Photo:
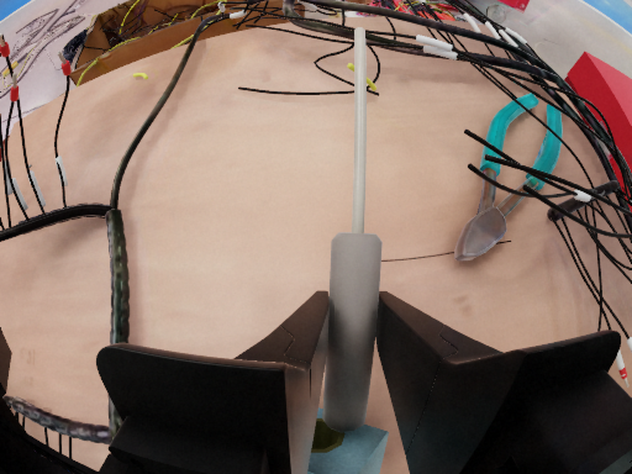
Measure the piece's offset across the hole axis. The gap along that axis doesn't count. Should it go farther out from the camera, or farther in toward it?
Farther in toward the camera, 8.2 mm.
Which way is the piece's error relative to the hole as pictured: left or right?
Right
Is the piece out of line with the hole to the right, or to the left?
right
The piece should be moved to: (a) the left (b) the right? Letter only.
a
